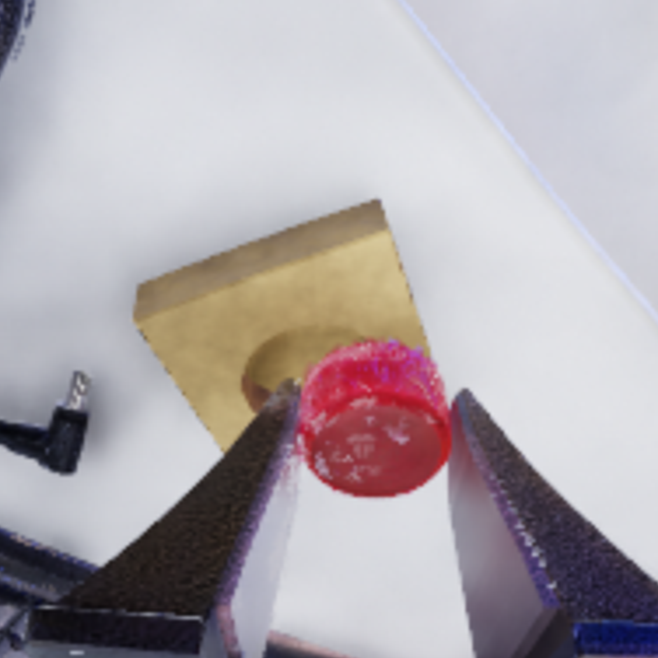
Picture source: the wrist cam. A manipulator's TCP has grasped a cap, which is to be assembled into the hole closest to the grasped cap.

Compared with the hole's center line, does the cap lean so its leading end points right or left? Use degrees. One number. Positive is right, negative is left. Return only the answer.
+6

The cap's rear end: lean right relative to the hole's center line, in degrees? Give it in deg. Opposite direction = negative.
-6

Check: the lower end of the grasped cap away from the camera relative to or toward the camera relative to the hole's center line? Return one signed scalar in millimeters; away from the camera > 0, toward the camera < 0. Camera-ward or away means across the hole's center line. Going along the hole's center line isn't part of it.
-10.3

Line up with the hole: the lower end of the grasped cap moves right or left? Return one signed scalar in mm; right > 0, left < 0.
-13.1

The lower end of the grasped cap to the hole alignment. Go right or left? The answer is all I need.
Left

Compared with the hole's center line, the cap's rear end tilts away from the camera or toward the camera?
Toward

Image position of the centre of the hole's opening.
[313, 380]

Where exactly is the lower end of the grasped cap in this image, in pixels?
[371, 391]

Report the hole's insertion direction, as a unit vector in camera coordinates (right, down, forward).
[-0.14, -0.73, 0.67]

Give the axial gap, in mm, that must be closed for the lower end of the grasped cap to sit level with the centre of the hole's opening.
17.5 mm

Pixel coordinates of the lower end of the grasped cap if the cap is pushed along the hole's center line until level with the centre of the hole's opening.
[361, 340]
